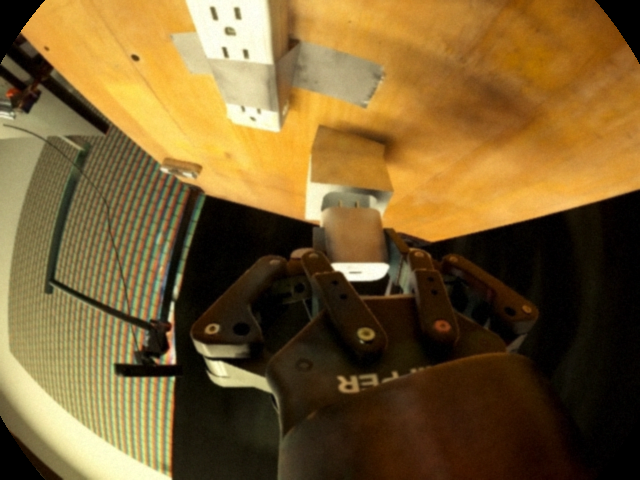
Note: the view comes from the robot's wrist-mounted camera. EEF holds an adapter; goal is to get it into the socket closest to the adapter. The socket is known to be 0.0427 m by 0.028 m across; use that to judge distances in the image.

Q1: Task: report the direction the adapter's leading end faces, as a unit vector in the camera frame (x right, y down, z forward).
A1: [-0.02, -0.85, 0.52]

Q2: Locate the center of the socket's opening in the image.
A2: x=348, y=206

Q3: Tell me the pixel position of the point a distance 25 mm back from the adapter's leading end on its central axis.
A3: x=351, y=229

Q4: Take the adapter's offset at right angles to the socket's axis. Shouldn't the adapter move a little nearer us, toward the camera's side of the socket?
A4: No

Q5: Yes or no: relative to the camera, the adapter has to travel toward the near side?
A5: No

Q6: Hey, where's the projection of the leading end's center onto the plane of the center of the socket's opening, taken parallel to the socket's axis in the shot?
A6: x=347, y=197

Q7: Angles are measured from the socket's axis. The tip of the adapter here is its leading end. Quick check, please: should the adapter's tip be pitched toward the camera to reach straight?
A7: No

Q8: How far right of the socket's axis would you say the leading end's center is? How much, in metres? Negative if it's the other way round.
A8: -0.0002

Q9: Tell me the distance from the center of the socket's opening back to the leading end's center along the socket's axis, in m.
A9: 0.0041

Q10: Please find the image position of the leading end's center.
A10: x=348, y=201

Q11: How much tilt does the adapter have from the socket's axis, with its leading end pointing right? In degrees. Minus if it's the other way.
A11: 0

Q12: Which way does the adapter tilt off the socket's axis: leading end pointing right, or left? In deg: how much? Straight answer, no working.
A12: 0°

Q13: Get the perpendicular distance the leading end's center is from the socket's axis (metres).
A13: 0.0092
